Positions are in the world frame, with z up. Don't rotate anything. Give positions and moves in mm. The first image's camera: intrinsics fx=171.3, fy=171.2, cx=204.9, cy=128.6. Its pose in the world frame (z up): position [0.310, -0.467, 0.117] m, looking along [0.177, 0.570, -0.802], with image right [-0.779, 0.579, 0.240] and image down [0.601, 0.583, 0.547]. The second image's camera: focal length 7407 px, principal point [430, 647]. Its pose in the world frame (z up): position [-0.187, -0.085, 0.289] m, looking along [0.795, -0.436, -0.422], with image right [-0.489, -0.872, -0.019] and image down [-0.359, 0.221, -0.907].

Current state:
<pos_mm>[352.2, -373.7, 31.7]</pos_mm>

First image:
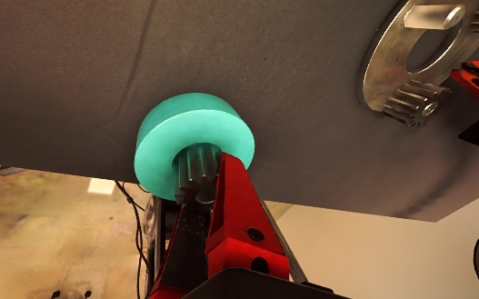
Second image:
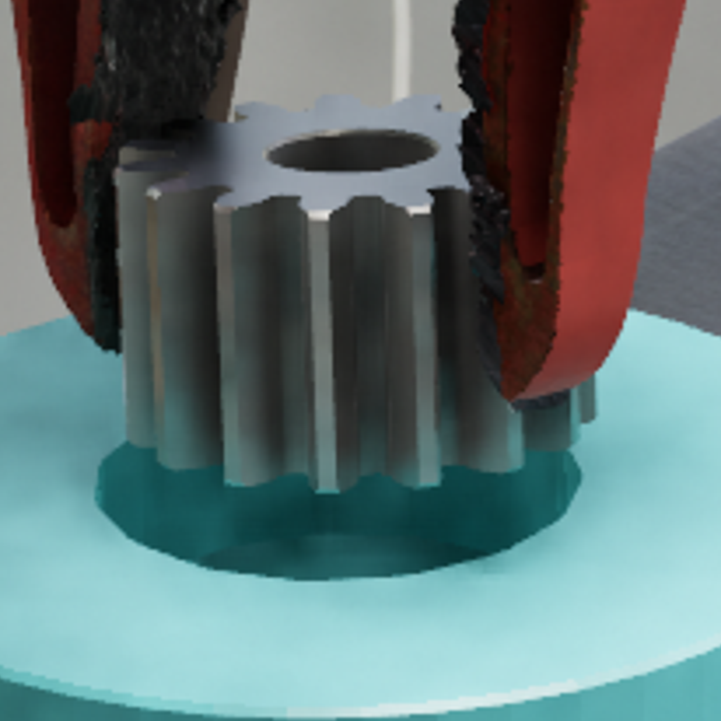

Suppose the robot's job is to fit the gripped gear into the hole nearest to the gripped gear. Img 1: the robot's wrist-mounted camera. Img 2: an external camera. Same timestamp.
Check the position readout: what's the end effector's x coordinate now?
352.2 mm
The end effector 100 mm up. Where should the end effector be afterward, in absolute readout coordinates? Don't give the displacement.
[352.2, -373.7, 131.7]
